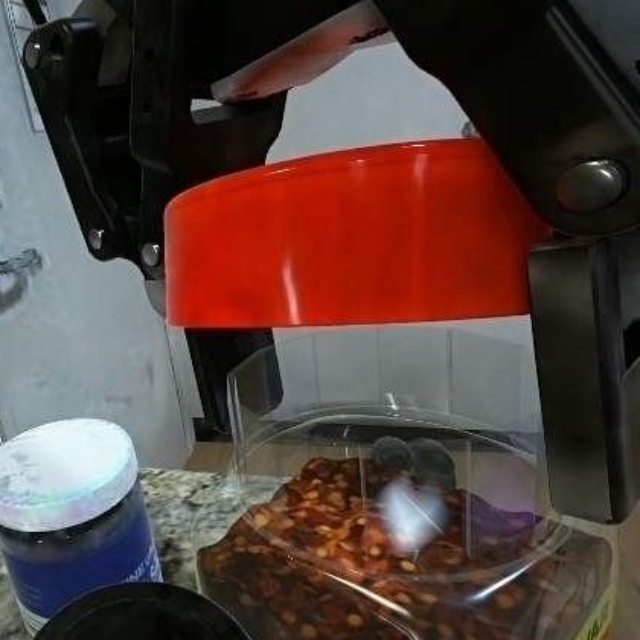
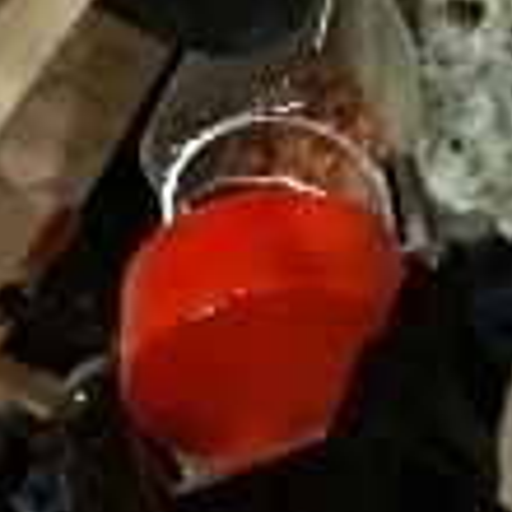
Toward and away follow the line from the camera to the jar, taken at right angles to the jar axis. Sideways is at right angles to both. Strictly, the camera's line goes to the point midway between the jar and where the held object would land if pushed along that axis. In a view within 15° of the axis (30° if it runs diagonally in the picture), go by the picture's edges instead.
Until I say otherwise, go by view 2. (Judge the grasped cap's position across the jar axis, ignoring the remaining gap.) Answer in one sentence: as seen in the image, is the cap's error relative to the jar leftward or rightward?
Its error is rightward.

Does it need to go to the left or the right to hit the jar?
left

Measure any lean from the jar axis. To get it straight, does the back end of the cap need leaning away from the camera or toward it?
Toward the camera

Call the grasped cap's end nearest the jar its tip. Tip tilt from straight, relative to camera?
9° toward the camera.

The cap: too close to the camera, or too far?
Too close

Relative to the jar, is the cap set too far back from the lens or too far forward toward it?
Too far forward toward the lens, 5.2 mm.

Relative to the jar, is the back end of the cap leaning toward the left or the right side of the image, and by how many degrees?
Toward the right side, 15 degrees

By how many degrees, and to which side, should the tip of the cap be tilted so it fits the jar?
15° to the right
